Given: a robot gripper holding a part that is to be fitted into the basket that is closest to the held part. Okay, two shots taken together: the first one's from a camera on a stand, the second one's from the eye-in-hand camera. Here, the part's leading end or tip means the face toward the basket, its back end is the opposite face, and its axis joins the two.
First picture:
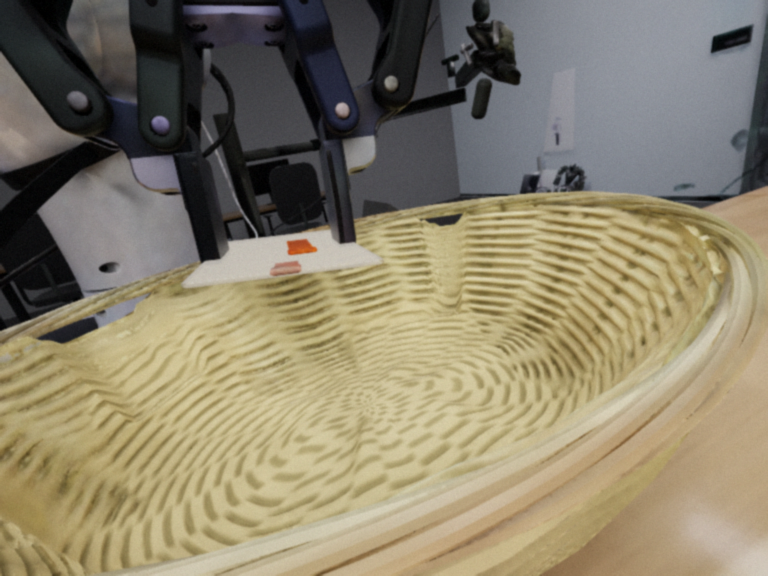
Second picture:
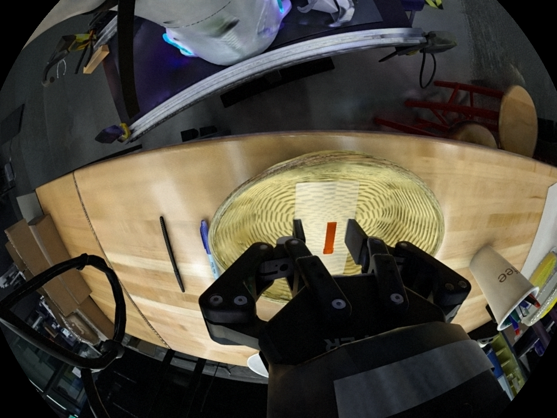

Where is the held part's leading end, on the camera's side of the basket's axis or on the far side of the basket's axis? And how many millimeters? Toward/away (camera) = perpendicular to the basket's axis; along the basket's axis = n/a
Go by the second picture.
camera's side, 27.8 mm

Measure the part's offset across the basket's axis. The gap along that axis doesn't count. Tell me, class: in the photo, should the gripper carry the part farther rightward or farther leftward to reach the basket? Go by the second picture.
It should carry it farther rightward.

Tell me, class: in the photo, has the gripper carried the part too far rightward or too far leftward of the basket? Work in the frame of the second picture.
It has carried it too far leftward.

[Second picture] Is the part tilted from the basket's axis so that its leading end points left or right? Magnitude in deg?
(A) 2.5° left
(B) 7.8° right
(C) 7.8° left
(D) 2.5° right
C

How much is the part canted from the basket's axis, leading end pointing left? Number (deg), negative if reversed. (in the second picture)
7.8
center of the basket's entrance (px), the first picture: (337, 275)
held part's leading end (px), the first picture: (283, 251)
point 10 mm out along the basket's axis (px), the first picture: (329, 244)
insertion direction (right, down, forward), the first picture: [0.19, 0.92, 0.34]
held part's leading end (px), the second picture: (323, 233)
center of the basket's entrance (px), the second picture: (334, 252)
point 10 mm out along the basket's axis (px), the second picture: (336, 259)
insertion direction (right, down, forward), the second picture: [0.10, -0.44, 0.89]
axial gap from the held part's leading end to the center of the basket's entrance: 6.6 mm
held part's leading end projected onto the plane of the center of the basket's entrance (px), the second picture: (322, 229)
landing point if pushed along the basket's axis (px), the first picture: (288, 268)

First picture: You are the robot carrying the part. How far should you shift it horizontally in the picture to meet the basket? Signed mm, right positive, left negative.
+14.9 mm

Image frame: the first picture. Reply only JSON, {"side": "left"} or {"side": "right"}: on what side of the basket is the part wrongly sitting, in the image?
{"side": "left"}
